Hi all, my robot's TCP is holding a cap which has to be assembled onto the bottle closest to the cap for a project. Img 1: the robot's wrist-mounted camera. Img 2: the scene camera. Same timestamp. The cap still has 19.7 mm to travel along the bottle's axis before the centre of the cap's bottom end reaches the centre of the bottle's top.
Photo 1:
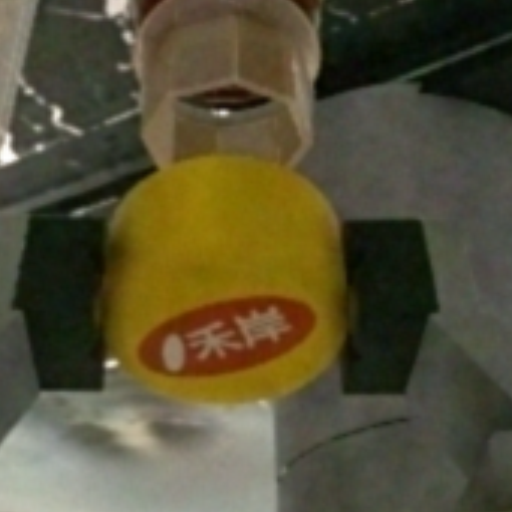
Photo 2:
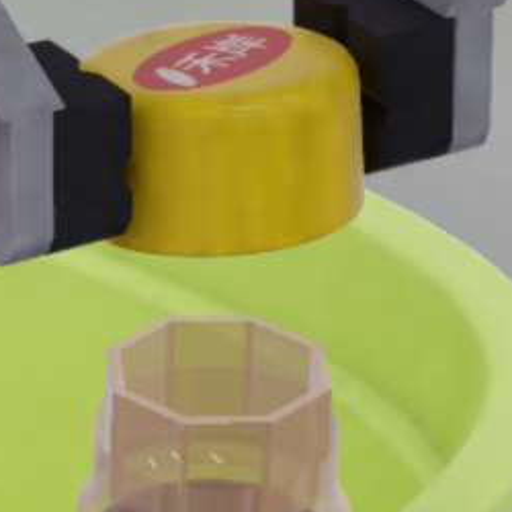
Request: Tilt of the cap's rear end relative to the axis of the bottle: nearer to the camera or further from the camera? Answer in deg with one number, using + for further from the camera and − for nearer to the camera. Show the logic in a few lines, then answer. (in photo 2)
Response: If it were straight, the cap would be seen about 62° from end-on
It's seen about 70° from end-on
Its rear end leans 70 - 62 = 8° further from the camera, so its leading end points nearer to the camera
Answer: 8
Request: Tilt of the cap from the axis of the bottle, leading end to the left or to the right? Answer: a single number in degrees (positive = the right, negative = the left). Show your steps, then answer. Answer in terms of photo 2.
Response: Leading end at (220, 208)
10 mm back along its center line: (215, 120)
If it were straight, that would be at (223, 125)
The difference has a component of 7.8 px to the left
At about 9.38 px/mm, that's 7.8 / 9.38 = 0.8 mm
Its rear end leans asin(0.8 / 10) = 5° that way, so its leading end points to the right
Answer: 5
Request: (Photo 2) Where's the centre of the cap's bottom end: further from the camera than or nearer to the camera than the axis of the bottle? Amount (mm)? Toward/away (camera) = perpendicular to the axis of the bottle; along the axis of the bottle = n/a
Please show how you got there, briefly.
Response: Photo 2: leading end at (220, 208), bottle at (217, 368)
Photo 1: leading end at (224, 244), bottle at (226, 139)
Let g be the gap along the axis, d the offset away from photo 2's camera, and s the offset to the right in photo 2
s ≈ -0.3 mm
In photo 2 it looks 17.1 mm out along the axis: 0.87 g + 0.49 d = 17.1
In photo 1 it looks 14.2 mm out along the axis: 0.72 g - 0.58 d + 0.38 s = 14.2
Solving: g = 19.7 mm, d = -0.2 mm
Answer: Nearer, 0.2 mm
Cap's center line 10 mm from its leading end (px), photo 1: (224, 297)
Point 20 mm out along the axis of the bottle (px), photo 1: (226, 246)
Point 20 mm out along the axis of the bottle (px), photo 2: (222, 205)
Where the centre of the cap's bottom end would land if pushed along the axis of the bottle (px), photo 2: (214, 368)
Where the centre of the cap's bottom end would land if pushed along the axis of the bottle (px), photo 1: (224, 139)
